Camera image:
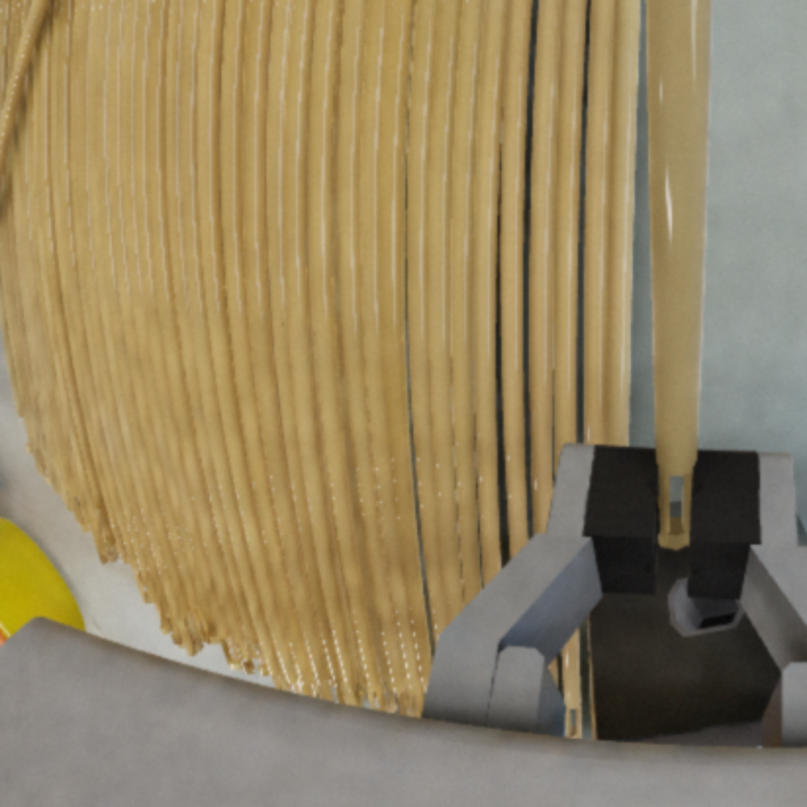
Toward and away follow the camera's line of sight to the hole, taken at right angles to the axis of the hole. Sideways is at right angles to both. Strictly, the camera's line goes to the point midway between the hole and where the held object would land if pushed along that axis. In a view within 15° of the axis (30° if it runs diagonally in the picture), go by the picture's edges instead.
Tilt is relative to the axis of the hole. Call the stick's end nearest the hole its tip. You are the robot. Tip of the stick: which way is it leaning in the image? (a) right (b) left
b

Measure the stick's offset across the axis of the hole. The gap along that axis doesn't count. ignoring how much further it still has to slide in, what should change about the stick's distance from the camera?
make it closer

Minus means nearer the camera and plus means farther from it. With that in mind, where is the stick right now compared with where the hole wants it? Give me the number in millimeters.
+6.5 mm
